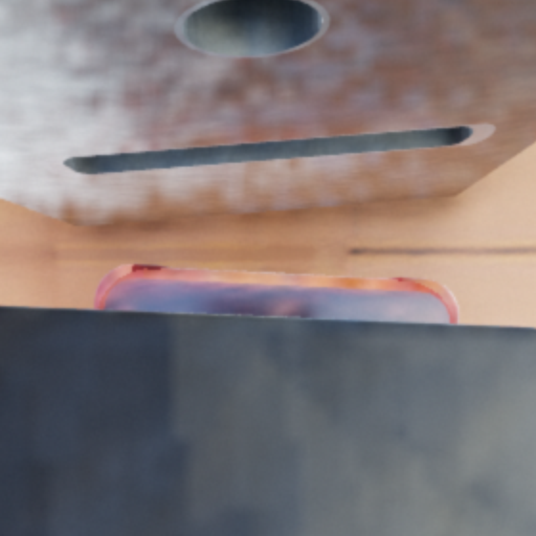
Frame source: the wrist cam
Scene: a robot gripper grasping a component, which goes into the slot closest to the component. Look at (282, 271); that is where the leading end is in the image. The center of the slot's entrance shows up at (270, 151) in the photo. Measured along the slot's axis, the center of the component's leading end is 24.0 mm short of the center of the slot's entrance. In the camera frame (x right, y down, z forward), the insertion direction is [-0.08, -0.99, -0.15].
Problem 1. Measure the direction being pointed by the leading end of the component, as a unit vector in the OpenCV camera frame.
[0.05, -0.99, -0.11]

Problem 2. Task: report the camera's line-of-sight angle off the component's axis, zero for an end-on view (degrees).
85

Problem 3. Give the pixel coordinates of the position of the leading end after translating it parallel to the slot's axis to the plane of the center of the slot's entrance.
(272, 156)

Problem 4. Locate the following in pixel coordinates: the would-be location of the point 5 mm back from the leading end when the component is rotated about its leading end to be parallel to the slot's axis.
(284, 294)

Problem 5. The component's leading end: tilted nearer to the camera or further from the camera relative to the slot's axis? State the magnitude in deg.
2 deg further

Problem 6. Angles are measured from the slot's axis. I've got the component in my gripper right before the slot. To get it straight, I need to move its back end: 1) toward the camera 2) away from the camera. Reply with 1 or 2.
2

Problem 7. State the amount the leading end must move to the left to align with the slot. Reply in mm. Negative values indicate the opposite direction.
0.3

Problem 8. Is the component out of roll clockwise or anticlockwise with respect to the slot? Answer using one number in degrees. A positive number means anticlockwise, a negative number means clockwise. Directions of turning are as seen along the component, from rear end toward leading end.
-2

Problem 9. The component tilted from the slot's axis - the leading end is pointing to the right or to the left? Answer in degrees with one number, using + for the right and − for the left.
7

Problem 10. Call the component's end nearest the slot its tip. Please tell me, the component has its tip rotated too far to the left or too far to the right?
Too far to the right.
